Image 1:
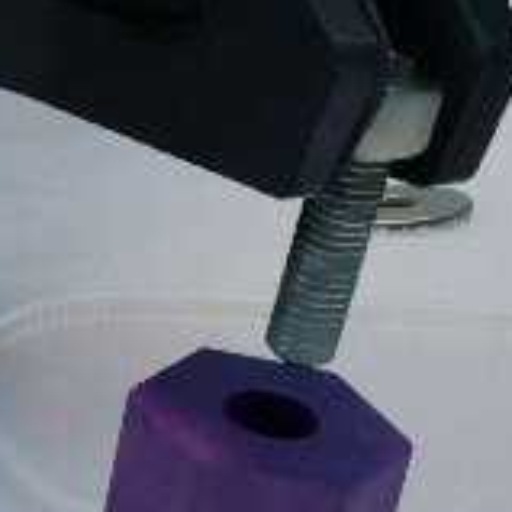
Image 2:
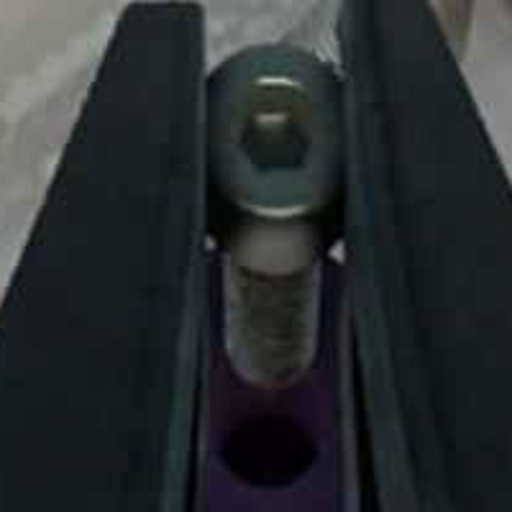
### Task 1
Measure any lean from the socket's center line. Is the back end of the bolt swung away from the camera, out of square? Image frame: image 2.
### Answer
Yes
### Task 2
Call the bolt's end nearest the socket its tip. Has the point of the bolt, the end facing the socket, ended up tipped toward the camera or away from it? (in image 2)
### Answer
Toward the camera
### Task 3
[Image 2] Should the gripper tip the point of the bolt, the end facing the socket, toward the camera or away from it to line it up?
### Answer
Away from it
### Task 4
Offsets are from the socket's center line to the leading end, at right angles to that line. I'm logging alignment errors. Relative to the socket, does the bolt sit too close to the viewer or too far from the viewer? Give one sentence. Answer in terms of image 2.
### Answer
It sits too far from the viewer.
